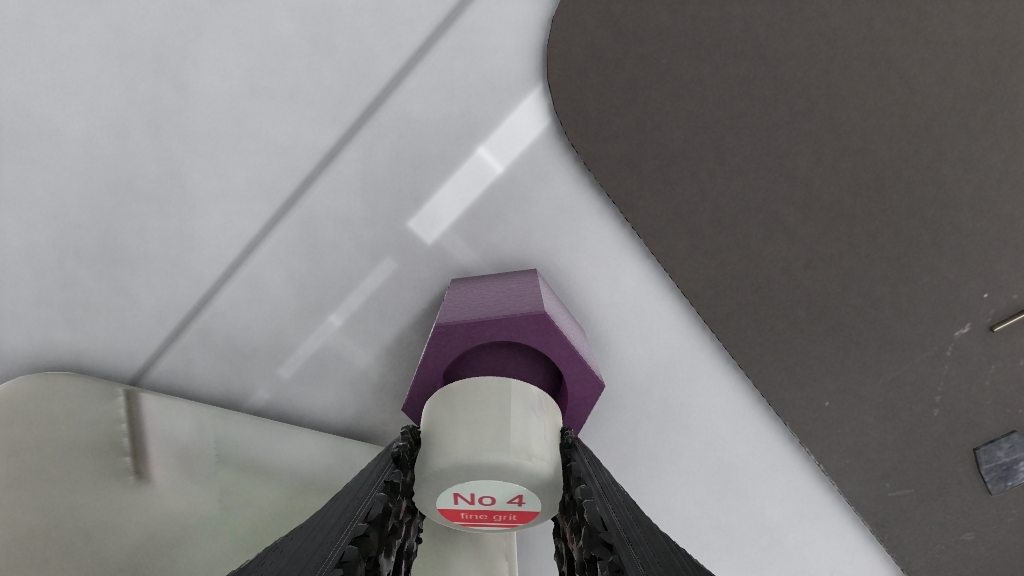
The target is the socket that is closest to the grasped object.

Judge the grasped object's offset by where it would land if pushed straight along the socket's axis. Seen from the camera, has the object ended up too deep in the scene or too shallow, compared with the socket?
Too shallow
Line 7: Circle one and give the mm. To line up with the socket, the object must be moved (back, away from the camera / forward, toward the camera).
Back, away from the camera, 3 mm
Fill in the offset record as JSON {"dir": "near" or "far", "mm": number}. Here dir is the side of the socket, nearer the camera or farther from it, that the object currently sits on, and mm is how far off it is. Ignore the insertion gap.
{"dir": "near", "mm": 3}
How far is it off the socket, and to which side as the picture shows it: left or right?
2 mm to the left
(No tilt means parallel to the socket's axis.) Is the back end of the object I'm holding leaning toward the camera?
No.
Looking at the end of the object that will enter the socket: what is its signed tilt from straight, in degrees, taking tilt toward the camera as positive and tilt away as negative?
20°
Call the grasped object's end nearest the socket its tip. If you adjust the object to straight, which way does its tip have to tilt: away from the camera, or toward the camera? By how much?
Away from the camera, 20 degrees
